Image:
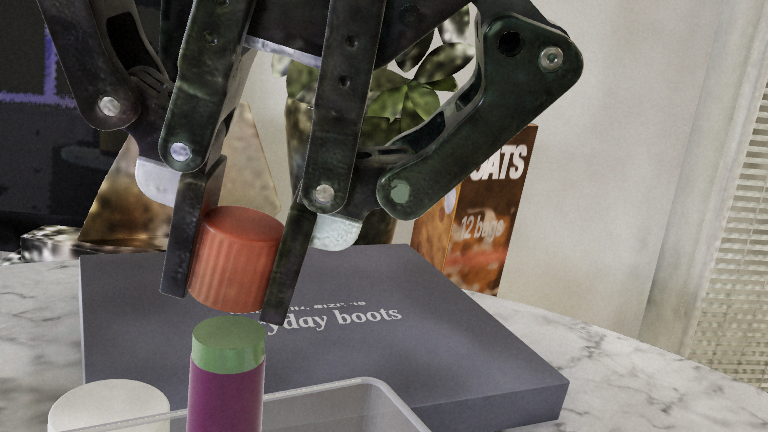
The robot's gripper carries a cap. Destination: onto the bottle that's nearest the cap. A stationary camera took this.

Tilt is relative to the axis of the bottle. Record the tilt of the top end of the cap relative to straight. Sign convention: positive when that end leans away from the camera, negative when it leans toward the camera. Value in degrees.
-5°
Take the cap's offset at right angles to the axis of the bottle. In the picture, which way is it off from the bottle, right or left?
left
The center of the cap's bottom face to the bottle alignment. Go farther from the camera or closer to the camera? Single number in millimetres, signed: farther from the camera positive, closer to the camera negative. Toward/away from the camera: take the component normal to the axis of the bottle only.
-1.3
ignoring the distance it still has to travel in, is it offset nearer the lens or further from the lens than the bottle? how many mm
further from the lens, 1.3 mm
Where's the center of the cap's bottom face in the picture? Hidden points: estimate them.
(229, 290)
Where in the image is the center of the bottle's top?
(229, 331)
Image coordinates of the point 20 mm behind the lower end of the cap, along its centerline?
(245, 228)
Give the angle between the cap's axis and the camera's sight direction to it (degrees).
61 degrees
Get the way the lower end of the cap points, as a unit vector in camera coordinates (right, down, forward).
[-0.30, 0.89, 0.33]
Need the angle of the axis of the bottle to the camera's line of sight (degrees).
61 degrees
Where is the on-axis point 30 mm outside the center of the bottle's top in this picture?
(235, 234)
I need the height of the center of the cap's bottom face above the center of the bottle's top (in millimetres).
12.3 mm
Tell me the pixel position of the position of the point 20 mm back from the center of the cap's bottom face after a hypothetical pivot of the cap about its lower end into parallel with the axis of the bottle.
(233, 224)
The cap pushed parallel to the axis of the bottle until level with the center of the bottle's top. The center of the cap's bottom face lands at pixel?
(227, 329)
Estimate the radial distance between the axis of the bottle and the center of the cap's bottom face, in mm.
1.5 mm
